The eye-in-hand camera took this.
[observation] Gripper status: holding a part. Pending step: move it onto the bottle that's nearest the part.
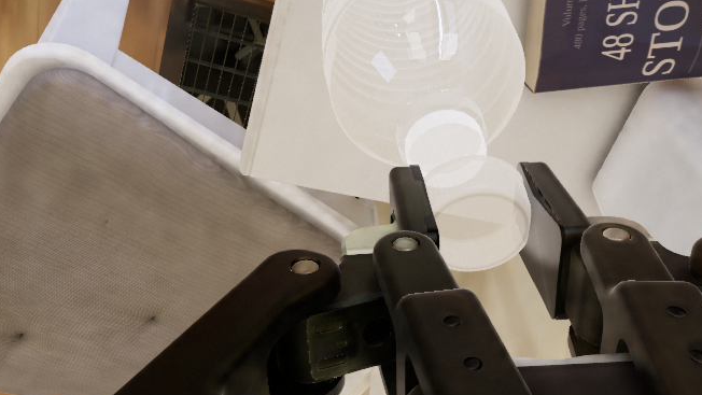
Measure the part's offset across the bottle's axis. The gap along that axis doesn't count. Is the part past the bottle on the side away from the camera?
No
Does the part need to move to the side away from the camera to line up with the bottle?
Yes
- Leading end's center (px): (468, 201)
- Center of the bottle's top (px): (447, 156)
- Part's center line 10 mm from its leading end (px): (475, 229)
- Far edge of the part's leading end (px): (479, 240)
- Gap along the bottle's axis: 24 mm
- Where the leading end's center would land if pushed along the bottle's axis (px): (452, 144)
